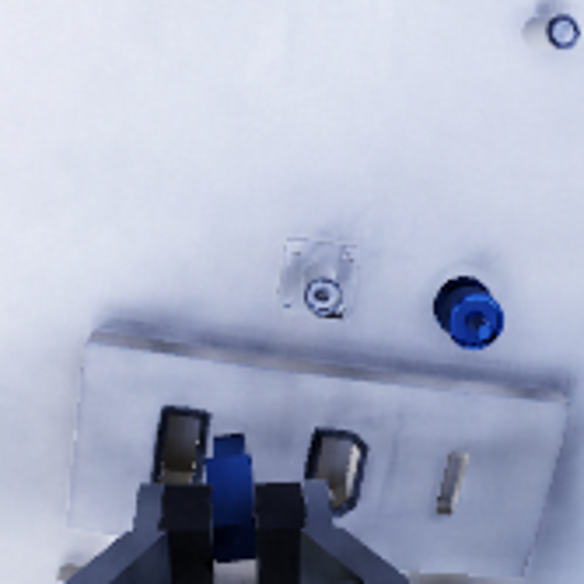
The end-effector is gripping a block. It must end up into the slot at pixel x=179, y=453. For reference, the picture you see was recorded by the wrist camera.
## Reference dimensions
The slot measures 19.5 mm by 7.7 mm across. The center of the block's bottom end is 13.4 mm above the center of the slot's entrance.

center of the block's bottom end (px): (234, 468)
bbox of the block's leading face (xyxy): [213, 432, 254, 502]
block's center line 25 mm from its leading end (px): (234, 539)
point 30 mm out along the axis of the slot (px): (170, 513)
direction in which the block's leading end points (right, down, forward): [0.00, -0.30, 0.95]
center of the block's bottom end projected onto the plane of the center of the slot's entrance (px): (235, 444)
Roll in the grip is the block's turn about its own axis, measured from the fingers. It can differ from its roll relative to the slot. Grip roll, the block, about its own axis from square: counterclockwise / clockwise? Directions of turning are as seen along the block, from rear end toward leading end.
counterclockwise
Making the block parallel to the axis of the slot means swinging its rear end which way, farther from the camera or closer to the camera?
closer
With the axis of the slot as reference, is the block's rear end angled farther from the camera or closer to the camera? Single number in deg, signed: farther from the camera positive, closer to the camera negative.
9
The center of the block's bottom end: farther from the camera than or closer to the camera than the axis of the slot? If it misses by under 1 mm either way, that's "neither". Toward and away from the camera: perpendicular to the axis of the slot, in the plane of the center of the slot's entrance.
closer
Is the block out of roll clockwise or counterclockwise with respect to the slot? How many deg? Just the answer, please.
counterclockwise, 16 degrees
